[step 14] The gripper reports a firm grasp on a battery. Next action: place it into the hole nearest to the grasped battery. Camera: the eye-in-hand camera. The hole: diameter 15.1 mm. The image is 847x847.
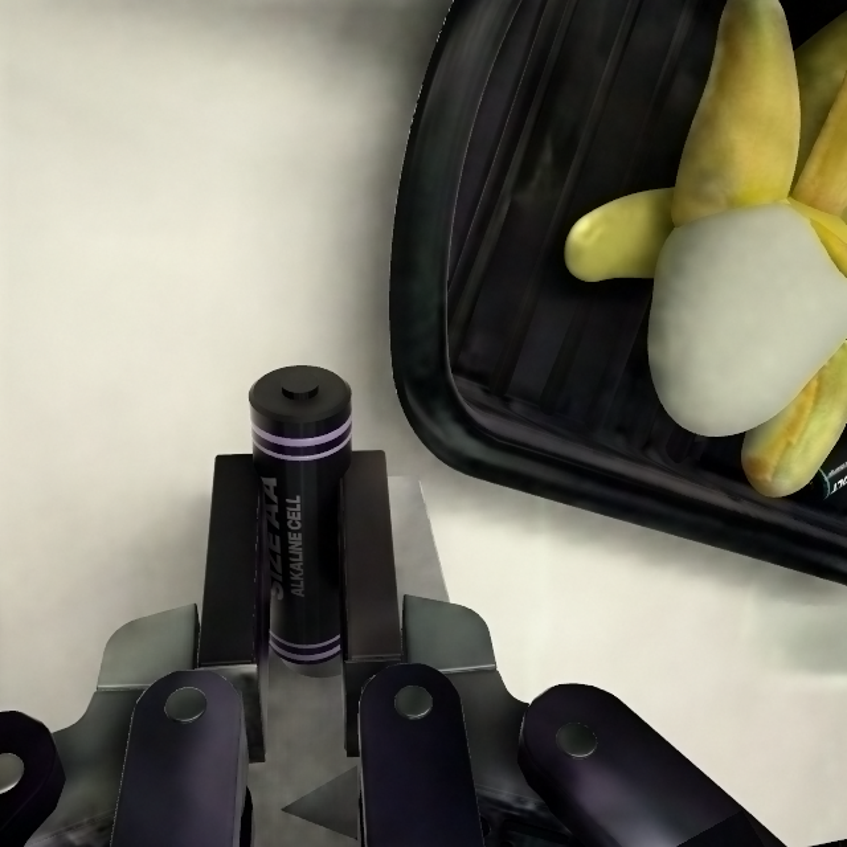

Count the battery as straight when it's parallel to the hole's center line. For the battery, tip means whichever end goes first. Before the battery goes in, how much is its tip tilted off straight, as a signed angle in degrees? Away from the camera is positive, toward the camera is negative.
+5.7°
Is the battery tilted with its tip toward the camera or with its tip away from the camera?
It's tilted 5.7° with its tip away from the camera.
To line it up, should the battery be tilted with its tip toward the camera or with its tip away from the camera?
Tilt it 5.7° with its tip toward the camera.
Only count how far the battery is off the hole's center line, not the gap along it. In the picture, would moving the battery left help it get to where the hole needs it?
No
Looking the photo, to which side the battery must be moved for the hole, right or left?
Right
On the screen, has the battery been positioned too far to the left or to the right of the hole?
It has been positioned too far to the left.
